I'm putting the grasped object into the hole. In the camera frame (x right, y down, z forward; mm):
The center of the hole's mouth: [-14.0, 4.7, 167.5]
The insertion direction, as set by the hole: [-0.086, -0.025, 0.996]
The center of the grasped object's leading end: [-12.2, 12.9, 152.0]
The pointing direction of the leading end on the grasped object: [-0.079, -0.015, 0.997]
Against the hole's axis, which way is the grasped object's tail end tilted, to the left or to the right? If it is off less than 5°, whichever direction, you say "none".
none

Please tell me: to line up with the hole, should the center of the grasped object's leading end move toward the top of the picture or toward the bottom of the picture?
up

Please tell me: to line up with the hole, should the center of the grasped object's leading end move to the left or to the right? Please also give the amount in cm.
left, 0.05 cm
